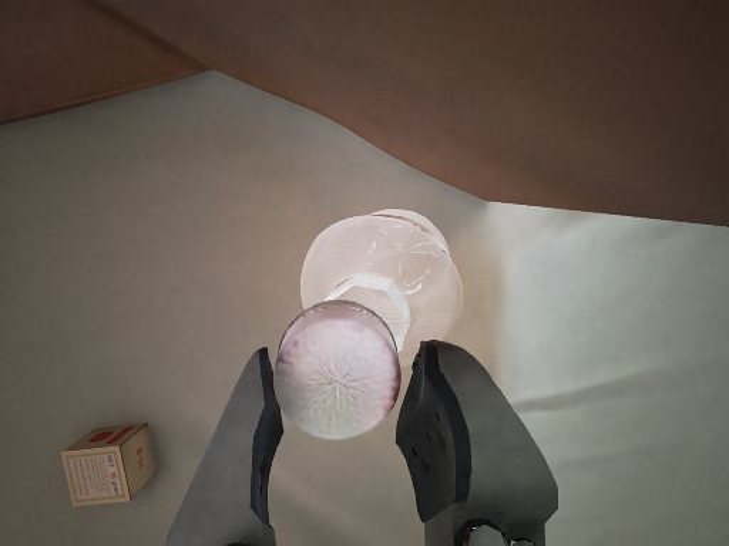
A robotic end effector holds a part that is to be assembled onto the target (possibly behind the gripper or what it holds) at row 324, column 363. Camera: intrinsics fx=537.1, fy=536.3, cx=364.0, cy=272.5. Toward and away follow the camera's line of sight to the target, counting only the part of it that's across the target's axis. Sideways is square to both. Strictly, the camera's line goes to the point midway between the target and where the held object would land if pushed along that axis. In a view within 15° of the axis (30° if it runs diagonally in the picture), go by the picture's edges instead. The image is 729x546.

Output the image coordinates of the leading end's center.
(338, 358)

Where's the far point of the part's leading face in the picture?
(313, 411)

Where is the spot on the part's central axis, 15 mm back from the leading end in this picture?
(339, 374)

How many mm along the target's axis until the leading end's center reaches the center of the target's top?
Unclear when looking along the axis: probably 0 to 15 mm. A side view would settle it.

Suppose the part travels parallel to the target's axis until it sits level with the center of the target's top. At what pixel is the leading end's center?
(343, 347)

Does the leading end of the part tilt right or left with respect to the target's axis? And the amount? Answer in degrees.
Left, 8°

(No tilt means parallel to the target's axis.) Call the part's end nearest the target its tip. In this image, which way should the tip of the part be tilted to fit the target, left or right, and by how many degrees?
Right, 8 degrees

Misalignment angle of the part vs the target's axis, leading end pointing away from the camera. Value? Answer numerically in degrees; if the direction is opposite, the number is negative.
5

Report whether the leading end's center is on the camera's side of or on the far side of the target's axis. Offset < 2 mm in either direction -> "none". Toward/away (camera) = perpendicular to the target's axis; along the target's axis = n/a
Far side

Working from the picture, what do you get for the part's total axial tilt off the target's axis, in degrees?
9°
